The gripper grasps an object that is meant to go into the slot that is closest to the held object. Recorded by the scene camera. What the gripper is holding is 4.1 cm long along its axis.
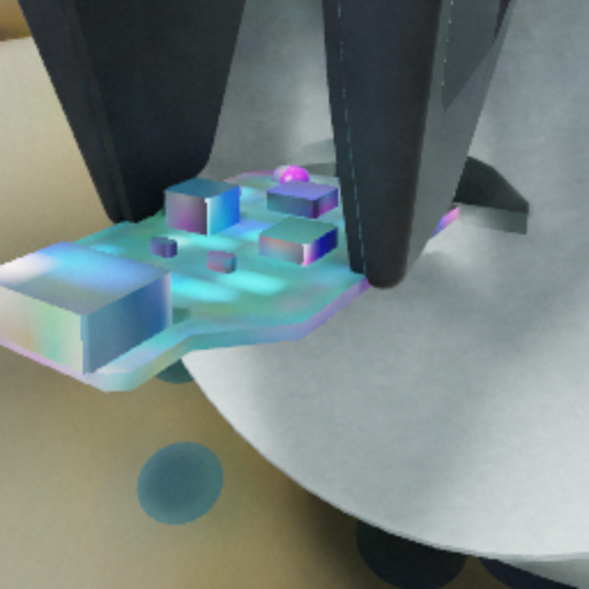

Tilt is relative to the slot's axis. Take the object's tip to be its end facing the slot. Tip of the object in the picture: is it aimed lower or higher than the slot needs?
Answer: higher
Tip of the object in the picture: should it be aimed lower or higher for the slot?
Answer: lower
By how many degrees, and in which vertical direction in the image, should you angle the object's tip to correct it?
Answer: 9° down
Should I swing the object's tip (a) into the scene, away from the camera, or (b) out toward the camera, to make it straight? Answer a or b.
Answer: a
